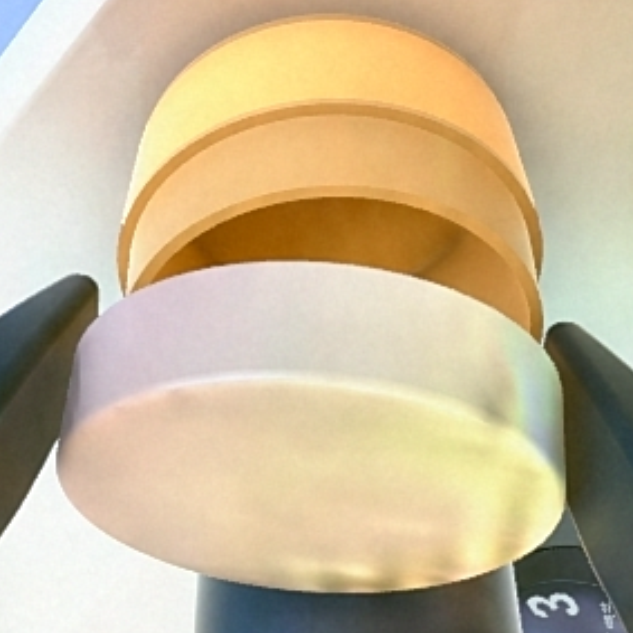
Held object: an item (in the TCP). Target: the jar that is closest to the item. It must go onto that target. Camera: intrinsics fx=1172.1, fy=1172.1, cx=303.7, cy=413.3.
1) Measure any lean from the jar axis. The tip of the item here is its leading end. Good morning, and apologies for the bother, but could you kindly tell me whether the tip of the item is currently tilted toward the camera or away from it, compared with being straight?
Toward

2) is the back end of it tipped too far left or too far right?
left

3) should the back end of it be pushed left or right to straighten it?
right

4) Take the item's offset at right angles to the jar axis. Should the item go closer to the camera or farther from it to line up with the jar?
Farther

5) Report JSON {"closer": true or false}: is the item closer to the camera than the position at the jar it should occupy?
{"closer": true}
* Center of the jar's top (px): (332, 346)
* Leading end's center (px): (315, 401)
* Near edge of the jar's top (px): (328, 183)
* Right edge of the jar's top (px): (543, 339)
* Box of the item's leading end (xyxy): [75, 260, 561, 500]
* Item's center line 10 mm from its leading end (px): (311, 461)
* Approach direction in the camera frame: [-0.01, -0.78, 0.62]
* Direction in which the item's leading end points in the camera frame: [0.07, -0.88, 0.47]
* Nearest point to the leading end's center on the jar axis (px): (334, 404)
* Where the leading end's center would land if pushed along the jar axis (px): (314, 343)
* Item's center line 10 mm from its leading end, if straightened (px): (317, 455)
